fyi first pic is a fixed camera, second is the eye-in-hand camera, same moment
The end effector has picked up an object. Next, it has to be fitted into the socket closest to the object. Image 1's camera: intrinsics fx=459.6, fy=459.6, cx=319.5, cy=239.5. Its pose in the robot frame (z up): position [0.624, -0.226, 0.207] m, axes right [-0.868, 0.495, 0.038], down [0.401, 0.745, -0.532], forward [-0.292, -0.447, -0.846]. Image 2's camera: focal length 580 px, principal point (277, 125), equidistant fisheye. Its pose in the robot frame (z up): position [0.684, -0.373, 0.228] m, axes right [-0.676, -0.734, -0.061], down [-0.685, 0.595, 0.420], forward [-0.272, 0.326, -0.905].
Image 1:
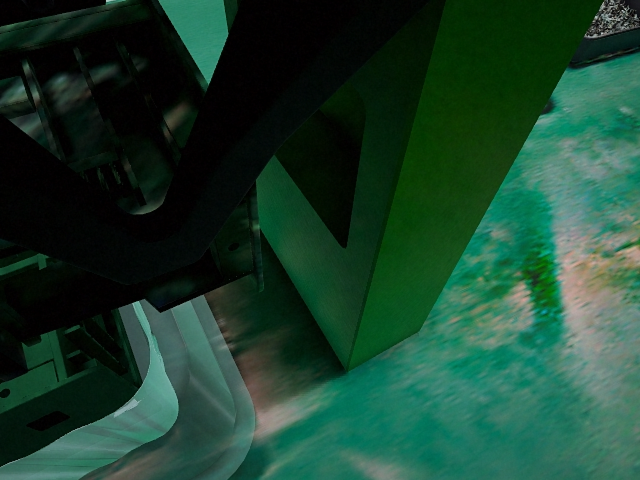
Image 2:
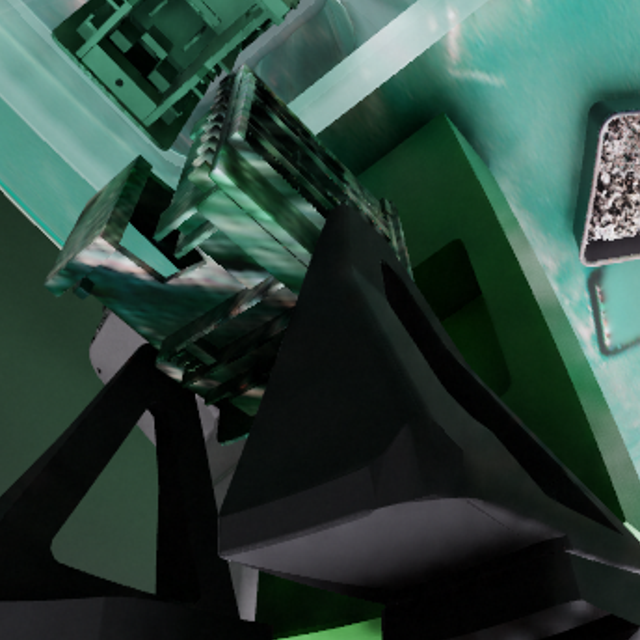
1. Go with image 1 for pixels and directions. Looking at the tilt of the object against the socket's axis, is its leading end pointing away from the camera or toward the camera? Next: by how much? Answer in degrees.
Away, 1°
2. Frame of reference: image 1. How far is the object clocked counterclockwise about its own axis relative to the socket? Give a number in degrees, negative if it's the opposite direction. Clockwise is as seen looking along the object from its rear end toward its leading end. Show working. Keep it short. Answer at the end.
Across its leading end, its midline runs from (167, 77) to (261, 242)
Matched to the socket, that would run from (168, 79) to (261, 240)
So it's rolled about 1° clockwise
=> -1
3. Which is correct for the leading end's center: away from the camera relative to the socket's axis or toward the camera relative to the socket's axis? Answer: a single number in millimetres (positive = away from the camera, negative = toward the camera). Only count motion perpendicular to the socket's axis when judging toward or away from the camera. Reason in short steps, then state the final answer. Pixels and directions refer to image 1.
Image 1: leading end at (209, 150), socket at (292, 112)
Image 2: leading end at (313, 326), socket at (386, 360)
Let g be the gap along the axis, d the offset away from image 1's camera, and s the offset downward in image 1
s ≈ 1.7 mm
In image 1 it looks 21.9 mm out along the axis: 0.94 g + 0.34 d = 21.9
In image 2 it looks 5.1 mm across the axis (down is positive): -0.96 d + 0.27 s = 5.1
Solving: g = 25.0 mm, d = -4.8 mm
=> -4.8
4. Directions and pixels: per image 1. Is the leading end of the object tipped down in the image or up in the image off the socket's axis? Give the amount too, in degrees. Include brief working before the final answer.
Leading end at (209, 150)
20 mm back along its center line: (125, 177)
If it were straight, that would be at (126, 180)
The difference has a component of 2.9 px up in the image
At about 4.56 px/mm, that's 2.9 / 4.56 = 0.6 mm
Its rear end leans asin(0.6 / 20) = 2° that way, so its leading end points down in the image
=> Down, 2°
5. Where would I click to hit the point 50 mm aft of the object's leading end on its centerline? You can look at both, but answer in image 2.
(162, 198)
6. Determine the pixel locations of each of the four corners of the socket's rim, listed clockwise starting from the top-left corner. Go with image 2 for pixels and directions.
(300, 338), (460, 235), (514, 387), (295, 493)
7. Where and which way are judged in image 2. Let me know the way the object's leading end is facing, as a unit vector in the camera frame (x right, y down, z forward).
[0.67, 0.68, 0.31]
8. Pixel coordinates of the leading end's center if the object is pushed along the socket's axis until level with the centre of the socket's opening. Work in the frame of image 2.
(373, 374)
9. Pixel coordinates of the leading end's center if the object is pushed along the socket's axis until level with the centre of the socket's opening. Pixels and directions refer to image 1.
(300, 116)
